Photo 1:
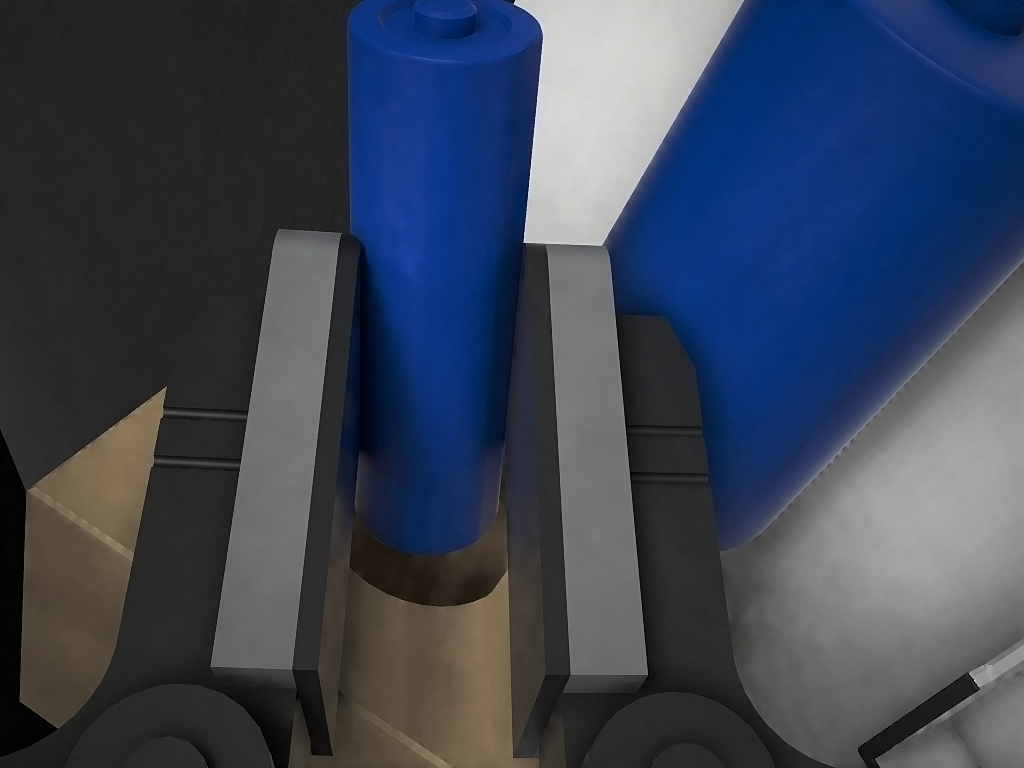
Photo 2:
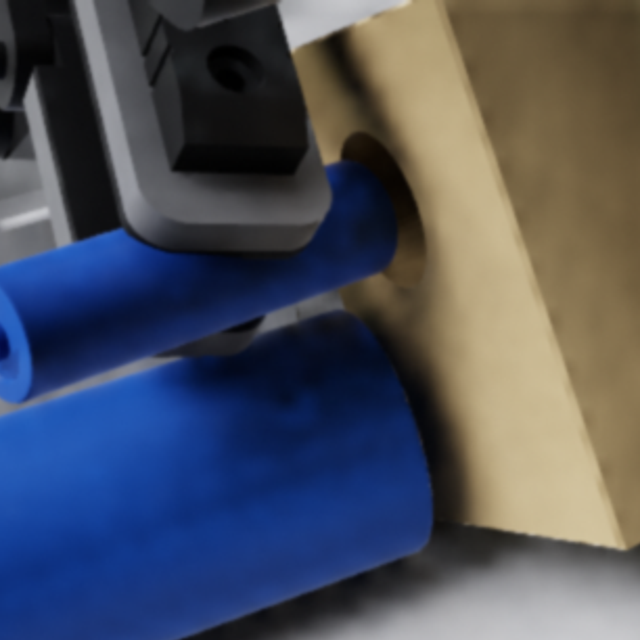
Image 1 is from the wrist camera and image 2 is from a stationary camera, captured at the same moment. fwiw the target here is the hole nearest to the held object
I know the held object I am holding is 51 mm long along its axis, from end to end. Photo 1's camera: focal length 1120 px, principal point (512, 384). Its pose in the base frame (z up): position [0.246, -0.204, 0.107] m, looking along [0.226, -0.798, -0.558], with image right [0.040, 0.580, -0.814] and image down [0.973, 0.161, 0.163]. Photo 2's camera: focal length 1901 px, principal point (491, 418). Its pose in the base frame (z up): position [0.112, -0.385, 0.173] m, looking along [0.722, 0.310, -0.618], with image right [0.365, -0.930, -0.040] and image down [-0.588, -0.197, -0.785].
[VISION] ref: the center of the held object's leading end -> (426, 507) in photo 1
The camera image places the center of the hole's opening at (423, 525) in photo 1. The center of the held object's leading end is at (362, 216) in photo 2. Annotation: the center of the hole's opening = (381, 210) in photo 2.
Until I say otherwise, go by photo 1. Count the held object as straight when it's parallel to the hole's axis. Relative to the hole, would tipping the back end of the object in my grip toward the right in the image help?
Yes

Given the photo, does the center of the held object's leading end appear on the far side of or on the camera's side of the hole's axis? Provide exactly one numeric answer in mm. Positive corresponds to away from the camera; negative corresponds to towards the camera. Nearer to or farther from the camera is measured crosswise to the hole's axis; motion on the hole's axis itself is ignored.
0

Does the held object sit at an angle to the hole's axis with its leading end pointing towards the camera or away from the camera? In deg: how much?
towards, 1°
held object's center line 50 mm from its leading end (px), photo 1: (445, 16)
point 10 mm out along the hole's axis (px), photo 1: (449, 460)
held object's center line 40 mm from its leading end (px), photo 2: (74, 313)
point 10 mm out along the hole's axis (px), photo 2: (308, 238)
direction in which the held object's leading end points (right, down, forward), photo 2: [0.72, -0.32, 0.62]
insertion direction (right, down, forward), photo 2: [0.83, -0.37, 0.41]
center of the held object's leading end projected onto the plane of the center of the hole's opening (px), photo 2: (382, 208)
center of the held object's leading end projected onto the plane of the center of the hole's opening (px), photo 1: (419, 524)
